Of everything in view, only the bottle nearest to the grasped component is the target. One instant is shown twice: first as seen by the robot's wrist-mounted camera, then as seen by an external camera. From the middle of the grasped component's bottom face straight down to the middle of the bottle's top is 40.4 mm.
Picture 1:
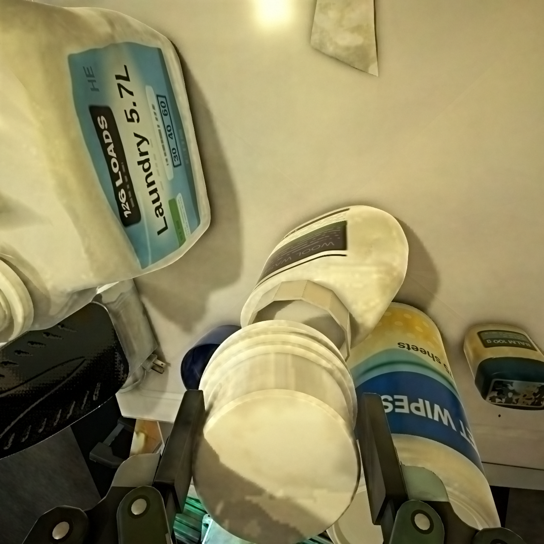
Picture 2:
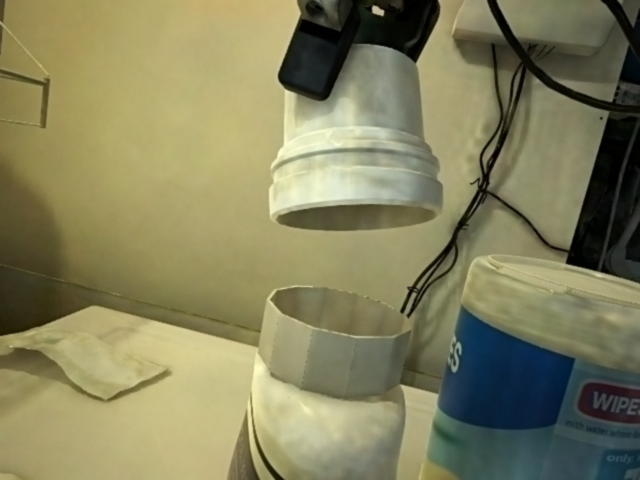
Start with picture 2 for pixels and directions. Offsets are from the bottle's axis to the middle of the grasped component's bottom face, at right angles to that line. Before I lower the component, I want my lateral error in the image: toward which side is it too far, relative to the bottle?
The left.

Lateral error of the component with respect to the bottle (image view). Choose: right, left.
Left

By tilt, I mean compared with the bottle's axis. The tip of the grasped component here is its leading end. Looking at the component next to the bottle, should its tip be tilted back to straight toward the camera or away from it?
Its tip should be tilted back away from the camera.

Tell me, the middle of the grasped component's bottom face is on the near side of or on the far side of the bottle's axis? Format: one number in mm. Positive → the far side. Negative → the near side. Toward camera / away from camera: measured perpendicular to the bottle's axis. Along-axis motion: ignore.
-2.5

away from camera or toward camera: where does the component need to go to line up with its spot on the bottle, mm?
away from camera, 2.5 mm

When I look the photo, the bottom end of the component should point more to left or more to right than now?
left

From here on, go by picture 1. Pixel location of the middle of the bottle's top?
[295, 344]

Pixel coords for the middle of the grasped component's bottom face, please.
[276, 387]

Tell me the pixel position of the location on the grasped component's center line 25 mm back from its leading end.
[276, 413]

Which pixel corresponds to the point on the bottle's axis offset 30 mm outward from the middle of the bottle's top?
[285, 376]

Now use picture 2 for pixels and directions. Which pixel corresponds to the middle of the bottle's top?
[339, 307]

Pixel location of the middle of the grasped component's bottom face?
[354, 219]

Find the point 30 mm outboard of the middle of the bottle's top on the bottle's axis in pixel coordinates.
[351, 242]

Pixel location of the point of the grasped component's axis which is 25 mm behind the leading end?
[353, 162]

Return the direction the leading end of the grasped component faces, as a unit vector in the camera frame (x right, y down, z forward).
[0.02, 0.99, -0.12]

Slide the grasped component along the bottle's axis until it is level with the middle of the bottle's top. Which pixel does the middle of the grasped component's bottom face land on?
[336, 309]

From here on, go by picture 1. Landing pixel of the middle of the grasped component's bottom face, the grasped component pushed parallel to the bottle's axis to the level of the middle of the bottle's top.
[291, 343]

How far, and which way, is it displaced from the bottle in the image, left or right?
2.7 mm left

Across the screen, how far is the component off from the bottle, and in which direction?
2.7 mm to the left

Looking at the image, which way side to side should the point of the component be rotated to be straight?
Right

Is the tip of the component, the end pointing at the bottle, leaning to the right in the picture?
No
